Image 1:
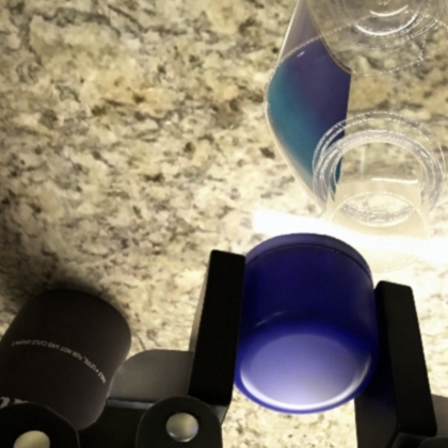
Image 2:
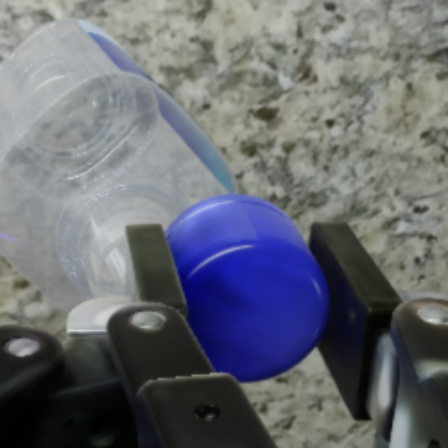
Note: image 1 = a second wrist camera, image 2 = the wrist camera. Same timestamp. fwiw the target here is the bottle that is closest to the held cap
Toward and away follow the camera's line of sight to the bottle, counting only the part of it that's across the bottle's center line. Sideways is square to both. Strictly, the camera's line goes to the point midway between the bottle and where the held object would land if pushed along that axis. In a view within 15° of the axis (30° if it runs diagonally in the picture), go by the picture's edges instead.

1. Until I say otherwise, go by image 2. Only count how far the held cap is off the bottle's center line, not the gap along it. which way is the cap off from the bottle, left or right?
right
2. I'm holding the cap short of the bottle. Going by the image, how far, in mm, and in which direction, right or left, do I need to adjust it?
16.4 mm, left
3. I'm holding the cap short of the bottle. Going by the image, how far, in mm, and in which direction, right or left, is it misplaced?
16.4 mm, right
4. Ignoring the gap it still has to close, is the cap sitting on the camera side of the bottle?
Yes
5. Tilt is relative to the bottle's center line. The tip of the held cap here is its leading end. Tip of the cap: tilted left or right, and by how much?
Right by 5.8°
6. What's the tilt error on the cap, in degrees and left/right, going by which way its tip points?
5.8° right
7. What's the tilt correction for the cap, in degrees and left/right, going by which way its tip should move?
5.8° left
